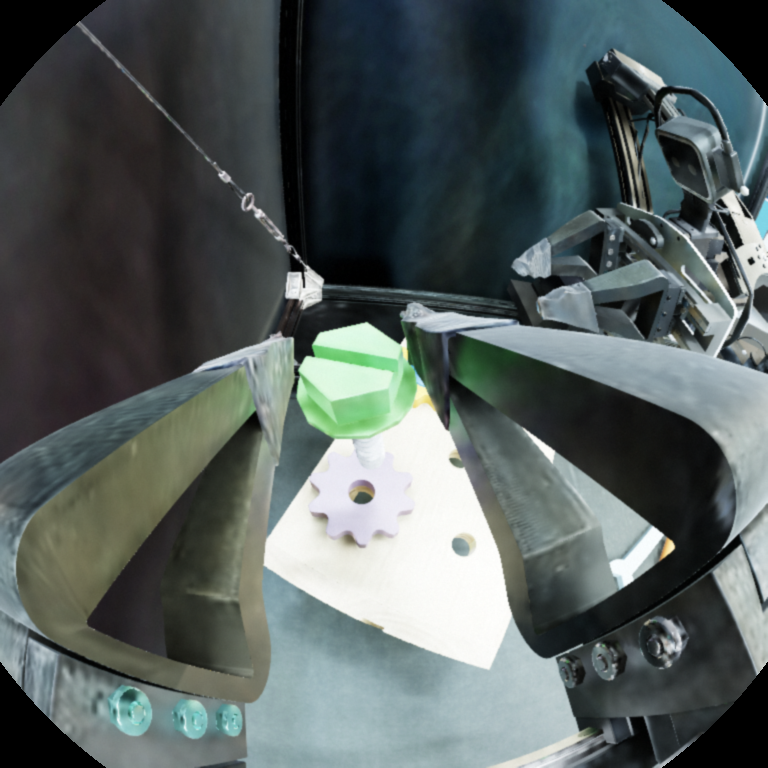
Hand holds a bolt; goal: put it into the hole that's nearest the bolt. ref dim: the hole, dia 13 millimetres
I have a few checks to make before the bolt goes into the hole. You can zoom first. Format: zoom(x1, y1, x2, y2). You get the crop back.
zoom(320, 360, 490, 530)
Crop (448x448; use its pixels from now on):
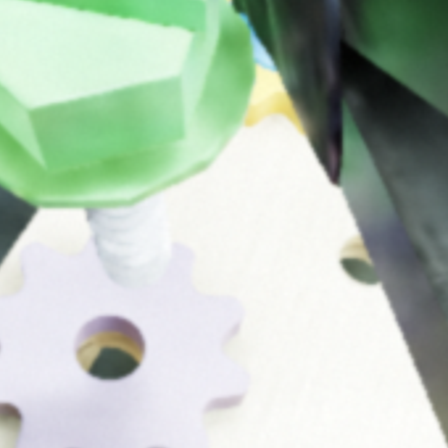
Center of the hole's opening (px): [109, 346]
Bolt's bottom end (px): [136, 256]
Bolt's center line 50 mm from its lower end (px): [92, 58]
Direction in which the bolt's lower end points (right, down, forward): [0.06, 0.60, 0.80]
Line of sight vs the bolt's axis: 24.6°
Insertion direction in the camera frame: [-0.06, 0.64, 0.76]
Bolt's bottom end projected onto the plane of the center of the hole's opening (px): [130, 340]
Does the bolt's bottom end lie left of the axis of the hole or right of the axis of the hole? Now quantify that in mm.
Right, 4 mm
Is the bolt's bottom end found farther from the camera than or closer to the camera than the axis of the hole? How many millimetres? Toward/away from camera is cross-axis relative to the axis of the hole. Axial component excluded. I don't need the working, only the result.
Farther, 1 mm
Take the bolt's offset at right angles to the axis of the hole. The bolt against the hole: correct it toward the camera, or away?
toward the camera
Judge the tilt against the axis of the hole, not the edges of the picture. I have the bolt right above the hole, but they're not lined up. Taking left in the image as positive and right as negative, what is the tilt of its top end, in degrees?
7.0°
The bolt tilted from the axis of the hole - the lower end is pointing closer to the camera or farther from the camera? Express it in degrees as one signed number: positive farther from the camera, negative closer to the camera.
+3.2
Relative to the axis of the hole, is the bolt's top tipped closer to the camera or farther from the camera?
Closer
